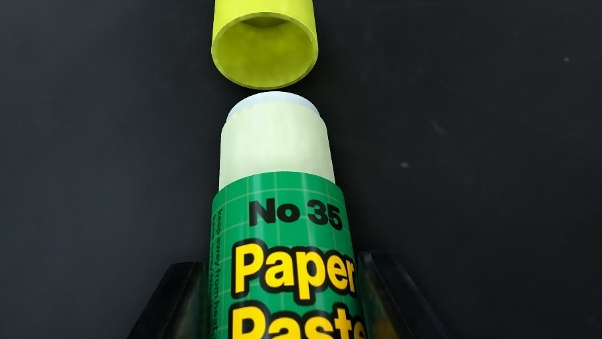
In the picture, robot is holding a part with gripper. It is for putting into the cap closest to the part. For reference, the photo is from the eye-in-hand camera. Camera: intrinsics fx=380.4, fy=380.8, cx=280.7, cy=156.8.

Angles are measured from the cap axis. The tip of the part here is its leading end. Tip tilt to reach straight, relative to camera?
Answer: 5° toward the camera.
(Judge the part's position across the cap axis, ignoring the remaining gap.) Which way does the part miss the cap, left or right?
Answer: right
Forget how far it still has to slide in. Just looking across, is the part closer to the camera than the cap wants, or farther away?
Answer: farther away
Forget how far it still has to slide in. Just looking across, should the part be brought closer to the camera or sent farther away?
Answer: closer
